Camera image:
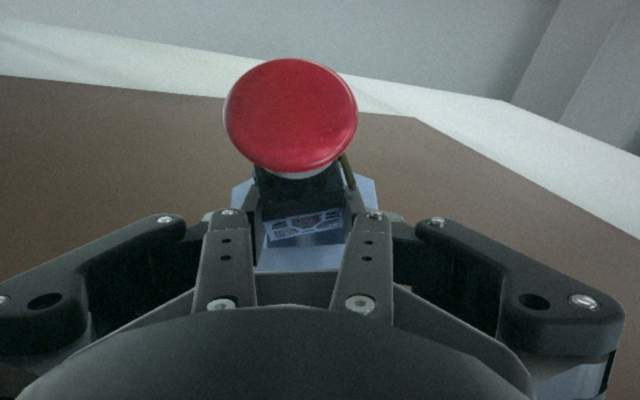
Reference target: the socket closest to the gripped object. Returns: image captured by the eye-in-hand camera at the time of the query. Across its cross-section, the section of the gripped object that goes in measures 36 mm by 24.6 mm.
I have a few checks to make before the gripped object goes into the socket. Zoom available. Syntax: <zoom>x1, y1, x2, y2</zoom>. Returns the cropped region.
<zoom>120, 0, 430, 310</zoom>
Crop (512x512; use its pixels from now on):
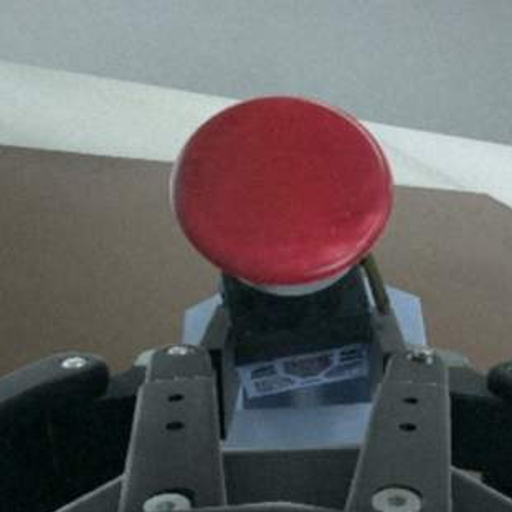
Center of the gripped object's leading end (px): [301, 351]
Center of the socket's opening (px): [303, 360]
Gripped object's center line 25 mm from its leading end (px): [295, 312]
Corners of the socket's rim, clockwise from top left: [234, 322], [371, 314], [379, 402], [229, 411]
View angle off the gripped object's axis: 23 deg
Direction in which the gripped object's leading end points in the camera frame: [0.02, 0.42, 0.91]
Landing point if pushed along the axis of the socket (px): [302, 359]
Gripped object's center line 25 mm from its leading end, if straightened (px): [294, 297]
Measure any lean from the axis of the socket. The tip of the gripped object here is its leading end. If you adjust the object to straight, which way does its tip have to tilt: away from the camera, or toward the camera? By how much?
Toward the camera, 10 degrees
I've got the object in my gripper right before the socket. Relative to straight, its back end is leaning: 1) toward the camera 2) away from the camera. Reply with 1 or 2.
1
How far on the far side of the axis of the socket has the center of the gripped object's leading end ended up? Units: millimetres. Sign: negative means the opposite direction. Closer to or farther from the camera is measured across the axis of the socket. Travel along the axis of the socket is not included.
0
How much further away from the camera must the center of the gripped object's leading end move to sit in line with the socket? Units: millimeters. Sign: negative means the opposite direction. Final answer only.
0
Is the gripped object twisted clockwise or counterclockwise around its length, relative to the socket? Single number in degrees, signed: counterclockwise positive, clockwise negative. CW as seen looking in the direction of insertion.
+9
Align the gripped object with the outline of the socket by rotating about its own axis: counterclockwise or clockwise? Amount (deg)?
9 deg clockwise
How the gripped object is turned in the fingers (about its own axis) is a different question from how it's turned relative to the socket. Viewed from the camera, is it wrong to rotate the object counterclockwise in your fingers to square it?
Yes
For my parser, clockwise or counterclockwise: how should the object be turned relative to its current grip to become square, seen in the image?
clockwise
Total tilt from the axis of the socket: 10 deg
